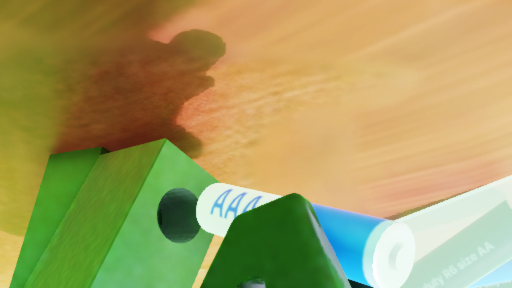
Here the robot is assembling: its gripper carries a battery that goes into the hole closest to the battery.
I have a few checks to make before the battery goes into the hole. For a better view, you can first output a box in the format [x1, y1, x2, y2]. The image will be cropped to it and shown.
[70, 98, 260, 288]
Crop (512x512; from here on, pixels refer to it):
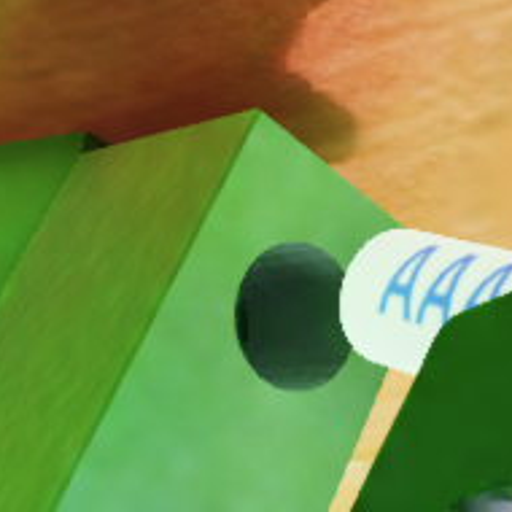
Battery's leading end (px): (392,295)
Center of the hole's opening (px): (297,316)
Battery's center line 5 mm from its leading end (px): (433,306)
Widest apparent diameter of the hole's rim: 151 px
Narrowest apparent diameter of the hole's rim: 122 px
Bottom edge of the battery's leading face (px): (389,362)
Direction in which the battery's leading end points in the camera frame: [-0.65, -0.08, 0.76]
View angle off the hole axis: 36°
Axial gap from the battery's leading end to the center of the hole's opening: 17.8 mm
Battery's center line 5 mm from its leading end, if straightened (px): (436,290)
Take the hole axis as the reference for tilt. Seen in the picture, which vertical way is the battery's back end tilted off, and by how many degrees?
Down, 13°
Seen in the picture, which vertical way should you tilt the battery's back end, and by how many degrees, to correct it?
Up, 13°
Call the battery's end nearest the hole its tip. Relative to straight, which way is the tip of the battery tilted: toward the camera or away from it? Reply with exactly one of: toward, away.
away
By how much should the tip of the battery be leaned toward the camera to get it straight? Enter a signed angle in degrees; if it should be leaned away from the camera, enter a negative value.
3°
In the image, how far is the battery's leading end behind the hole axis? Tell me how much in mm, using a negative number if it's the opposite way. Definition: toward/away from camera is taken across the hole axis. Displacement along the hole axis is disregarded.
-4.2
